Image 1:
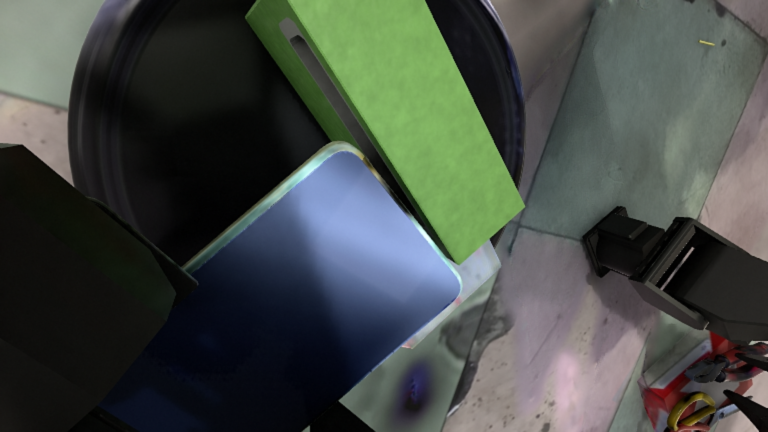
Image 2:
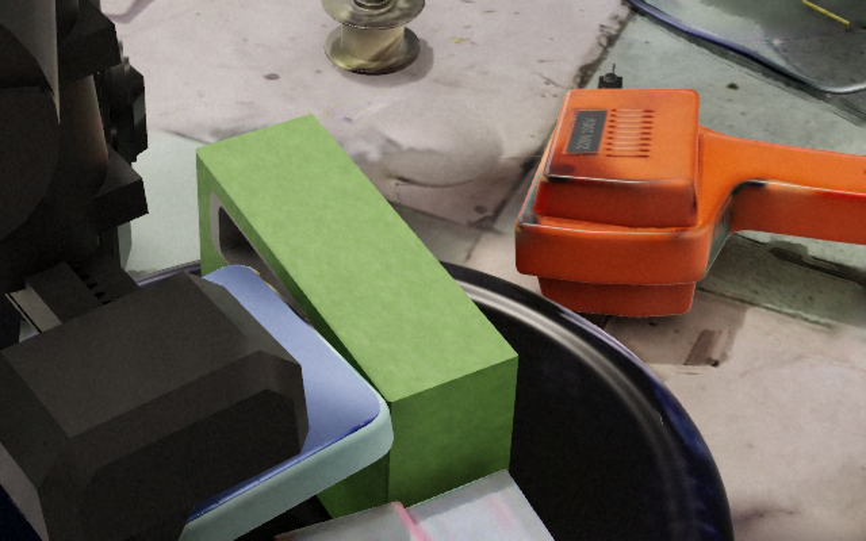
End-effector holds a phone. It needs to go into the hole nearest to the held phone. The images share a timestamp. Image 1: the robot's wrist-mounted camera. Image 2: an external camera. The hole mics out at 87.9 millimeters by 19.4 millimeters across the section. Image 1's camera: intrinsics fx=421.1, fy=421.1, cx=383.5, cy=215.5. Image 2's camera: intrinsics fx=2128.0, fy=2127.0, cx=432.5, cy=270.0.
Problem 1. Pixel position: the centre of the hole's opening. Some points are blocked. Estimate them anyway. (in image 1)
(362, 141)
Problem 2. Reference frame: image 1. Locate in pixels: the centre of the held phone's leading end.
(410, 214)
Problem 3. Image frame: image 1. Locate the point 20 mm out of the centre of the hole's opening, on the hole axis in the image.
(322, 172)
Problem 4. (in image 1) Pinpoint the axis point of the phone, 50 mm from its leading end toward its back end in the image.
(313, 297)
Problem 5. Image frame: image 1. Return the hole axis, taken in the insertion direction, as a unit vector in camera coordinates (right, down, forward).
[0.76, -0.63, 0.16]
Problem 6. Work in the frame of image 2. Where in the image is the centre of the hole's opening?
(284, 313)
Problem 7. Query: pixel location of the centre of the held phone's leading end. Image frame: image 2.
(322, 346)
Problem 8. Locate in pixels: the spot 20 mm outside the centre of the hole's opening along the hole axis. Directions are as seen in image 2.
(221, 335)
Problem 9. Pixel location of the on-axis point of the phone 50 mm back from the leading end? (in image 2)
(162, 430)
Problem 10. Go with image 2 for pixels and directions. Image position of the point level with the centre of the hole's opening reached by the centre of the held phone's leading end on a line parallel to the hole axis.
(334, 342)
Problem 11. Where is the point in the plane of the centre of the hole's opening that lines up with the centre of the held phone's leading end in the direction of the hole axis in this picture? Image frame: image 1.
(417, 208)
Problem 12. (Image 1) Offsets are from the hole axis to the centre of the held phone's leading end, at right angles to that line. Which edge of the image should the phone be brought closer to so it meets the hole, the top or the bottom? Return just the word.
top
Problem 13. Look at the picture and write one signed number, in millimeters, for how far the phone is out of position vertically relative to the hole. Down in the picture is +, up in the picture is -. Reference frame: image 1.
+34 mm
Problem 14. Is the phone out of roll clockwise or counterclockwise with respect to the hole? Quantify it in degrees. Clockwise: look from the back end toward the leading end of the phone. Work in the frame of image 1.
Counterclockwise, 4.0°
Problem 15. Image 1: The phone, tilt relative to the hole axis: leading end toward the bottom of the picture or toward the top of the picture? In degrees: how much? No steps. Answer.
Up, 1.2°
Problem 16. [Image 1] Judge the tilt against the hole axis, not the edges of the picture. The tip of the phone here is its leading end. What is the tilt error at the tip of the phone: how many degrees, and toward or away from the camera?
8.2° toward the camera
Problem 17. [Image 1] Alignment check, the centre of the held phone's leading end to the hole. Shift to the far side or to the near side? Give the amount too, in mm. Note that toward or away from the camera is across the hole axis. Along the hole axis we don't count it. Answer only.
Far side, 1 mm
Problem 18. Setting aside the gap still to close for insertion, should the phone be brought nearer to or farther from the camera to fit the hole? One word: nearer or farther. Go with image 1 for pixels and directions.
farther
